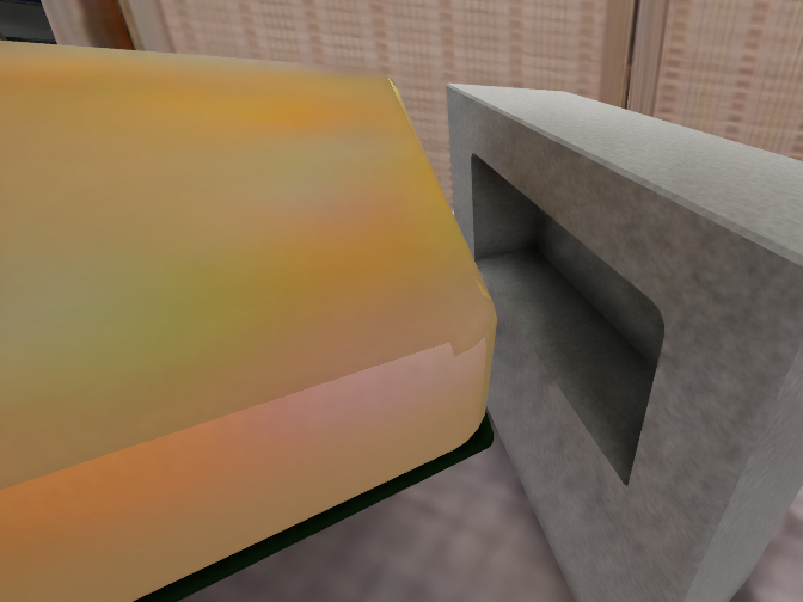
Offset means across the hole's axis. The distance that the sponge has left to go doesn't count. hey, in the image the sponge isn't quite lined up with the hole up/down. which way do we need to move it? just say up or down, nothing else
down
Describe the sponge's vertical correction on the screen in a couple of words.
Move it down
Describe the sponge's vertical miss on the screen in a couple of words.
Too far up
